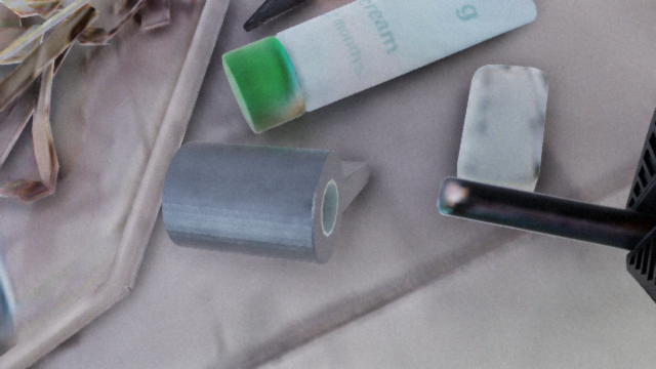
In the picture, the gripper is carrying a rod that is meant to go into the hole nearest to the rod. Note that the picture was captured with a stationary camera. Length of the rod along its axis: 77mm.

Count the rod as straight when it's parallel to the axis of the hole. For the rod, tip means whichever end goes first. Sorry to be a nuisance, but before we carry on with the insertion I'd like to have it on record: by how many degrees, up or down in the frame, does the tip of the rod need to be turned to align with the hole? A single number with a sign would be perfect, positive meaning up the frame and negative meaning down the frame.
-6°
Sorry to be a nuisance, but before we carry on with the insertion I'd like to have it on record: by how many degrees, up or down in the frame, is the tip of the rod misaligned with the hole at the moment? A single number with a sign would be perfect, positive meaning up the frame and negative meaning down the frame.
+6°
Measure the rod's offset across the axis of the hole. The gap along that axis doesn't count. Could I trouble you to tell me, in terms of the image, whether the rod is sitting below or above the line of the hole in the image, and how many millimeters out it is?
Above, 6 mm
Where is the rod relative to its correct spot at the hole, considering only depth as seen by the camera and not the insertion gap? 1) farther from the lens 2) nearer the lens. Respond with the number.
2
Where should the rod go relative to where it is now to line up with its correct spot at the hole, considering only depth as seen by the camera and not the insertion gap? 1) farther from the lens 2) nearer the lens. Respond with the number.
1
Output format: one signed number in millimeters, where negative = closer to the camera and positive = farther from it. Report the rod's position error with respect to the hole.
-7
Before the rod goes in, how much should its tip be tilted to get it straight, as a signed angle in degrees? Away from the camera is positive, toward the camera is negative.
+10°
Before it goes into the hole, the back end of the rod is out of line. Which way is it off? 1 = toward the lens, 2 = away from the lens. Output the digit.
2
